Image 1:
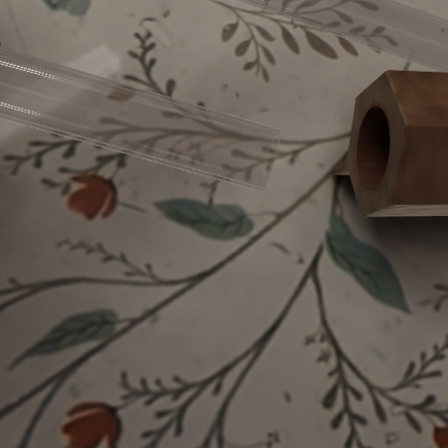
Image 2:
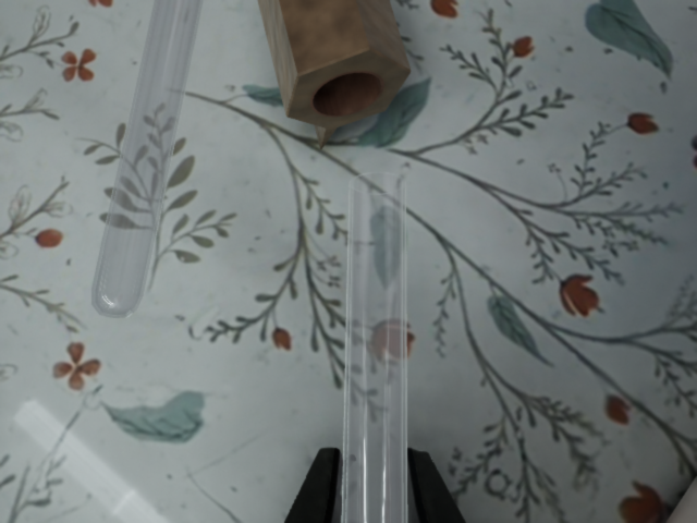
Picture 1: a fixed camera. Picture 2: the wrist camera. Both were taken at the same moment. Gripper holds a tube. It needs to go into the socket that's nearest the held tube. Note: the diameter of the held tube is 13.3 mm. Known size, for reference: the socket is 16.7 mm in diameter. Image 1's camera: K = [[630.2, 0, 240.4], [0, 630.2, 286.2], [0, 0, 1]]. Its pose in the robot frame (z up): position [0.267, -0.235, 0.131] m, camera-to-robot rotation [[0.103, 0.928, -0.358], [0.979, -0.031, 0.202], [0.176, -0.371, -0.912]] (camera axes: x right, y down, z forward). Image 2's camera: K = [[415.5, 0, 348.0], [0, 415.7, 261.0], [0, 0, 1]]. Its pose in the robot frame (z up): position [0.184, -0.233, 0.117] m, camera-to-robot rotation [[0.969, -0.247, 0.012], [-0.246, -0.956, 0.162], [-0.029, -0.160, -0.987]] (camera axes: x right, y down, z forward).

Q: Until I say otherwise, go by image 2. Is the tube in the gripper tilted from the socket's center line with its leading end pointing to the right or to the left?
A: right
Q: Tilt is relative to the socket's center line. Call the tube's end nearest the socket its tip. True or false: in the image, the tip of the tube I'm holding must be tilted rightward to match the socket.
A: False
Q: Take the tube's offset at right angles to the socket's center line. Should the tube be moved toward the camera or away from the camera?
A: toward the camera
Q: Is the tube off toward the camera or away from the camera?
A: away from the camera
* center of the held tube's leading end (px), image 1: [269, 160]
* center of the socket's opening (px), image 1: [372, 147]
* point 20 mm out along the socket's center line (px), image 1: [281, 145]
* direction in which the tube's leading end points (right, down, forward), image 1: [0.96, 0.24, 0.16]
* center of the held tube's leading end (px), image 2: [377, 184]
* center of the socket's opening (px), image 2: [347, 95]
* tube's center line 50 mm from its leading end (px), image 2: [375, 406]
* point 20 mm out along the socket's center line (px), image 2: [368, 173]
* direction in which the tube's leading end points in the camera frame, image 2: [0.02, -0.97, 0.22]
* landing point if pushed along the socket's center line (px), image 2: [354, 100]
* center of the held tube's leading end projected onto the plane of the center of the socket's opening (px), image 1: [368, 161]
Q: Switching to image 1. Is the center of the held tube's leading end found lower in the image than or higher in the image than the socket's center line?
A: lower
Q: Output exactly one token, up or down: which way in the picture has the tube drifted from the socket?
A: down
